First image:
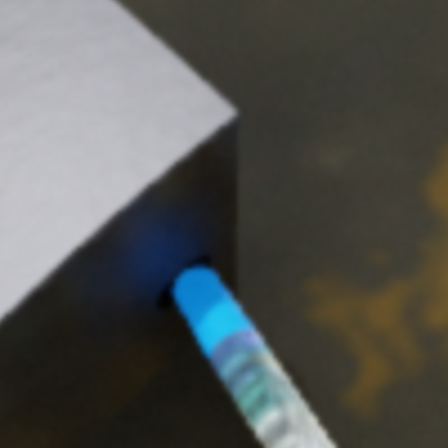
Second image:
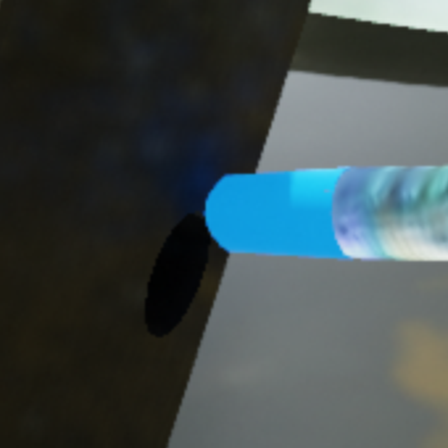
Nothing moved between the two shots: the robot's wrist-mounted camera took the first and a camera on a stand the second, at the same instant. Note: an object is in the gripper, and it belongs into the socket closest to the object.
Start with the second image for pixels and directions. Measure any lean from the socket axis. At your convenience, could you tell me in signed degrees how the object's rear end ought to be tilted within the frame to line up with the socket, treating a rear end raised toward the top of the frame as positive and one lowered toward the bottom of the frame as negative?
-15°

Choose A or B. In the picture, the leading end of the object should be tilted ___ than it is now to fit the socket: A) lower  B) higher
B

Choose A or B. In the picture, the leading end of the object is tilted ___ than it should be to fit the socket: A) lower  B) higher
A

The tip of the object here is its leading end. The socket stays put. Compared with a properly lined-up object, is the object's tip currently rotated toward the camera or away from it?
The tip is rotated 16° away from the camera.

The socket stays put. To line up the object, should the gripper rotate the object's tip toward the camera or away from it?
Rotate the tip 16° toward the camera.

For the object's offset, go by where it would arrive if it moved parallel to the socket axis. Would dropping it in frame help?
Yes
